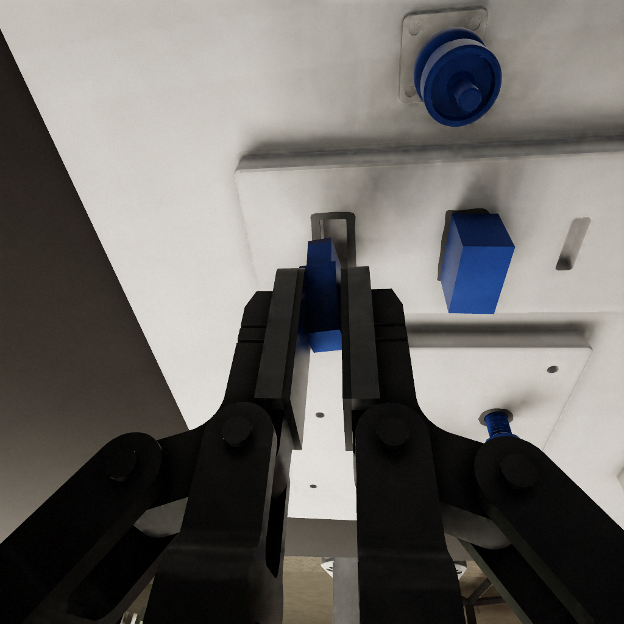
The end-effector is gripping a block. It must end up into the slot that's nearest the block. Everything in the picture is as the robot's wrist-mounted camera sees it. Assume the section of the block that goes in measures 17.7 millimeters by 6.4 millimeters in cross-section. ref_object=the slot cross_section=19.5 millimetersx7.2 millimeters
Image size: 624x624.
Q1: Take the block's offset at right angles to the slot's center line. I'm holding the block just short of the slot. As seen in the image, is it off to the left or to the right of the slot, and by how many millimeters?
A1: To the left, 1.6 mm
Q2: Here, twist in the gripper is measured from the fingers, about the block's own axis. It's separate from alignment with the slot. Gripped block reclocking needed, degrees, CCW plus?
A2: -11°
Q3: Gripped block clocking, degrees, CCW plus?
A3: +11°
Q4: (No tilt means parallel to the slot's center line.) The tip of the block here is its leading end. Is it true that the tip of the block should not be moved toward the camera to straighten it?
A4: Yes
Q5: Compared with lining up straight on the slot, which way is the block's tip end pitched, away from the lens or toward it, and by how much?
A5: Toward the lens, 14°
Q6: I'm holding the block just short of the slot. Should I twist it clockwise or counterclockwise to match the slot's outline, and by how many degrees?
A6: Clockwise, 10 degrees.
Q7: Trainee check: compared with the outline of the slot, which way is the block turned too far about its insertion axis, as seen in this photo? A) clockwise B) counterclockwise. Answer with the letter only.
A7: B
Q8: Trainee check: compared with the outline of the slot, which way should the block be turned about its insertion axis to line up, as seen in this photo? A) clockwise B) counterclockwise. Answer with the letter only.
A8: A
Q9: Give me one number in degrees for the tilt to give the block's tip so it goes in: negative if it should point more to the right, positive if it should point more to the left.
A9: -3°
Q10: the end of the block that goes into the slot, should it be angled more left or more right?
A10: right
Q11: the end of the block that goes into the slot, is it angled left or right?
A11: left
